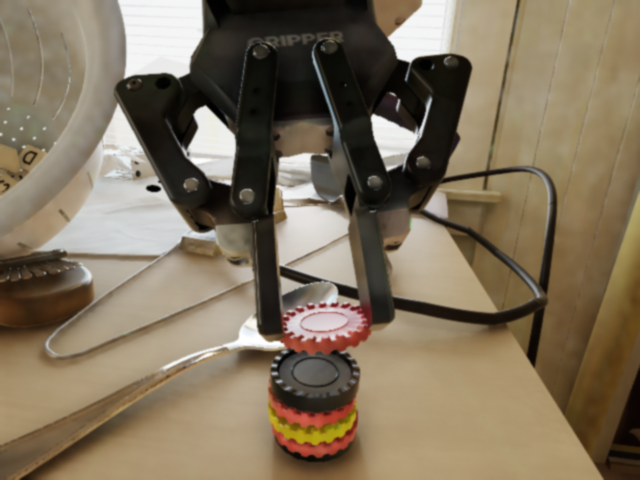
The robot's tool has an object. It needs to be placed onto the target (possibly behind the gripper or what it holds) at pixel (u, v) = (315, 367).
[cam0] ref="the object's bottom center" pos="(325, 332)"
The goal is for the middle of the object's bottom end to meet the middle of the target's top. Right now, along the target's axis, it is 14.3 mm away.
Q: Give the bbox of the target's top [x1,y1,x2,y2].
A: [270, 342, 360, 398]
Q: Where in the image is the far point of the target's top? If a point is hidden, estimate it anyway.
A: (317, 342)
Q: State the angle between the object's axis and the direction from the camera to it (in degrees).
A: 65
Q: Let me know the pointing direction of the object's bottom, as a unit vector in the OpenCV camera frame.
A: [0.08, 0.98, 0.20]
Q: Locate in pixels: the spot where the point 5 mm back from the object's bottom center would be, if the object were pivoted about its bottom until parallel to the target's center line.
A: (325, 319)
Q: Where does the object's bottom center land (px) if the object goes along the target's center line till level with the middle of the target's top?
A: (323, 367)
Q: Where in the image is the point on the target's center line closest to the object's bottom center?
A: (317, 331)
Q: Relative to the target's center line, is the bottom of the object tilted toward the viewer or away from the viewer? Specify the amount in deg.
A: 6° toward
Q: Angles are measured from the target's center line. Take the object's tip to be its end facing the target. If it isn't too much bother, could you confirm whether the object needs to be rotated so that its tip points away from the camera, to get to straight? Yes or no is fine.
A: Yes
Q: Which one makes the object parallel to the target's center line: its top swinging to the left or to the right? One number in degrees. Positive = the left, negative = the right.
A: -8
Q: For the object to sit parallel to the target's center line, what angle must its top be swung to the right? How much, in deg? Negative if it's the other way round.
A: 8
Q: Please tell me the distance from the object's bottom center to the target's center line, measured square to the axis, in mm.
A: 3
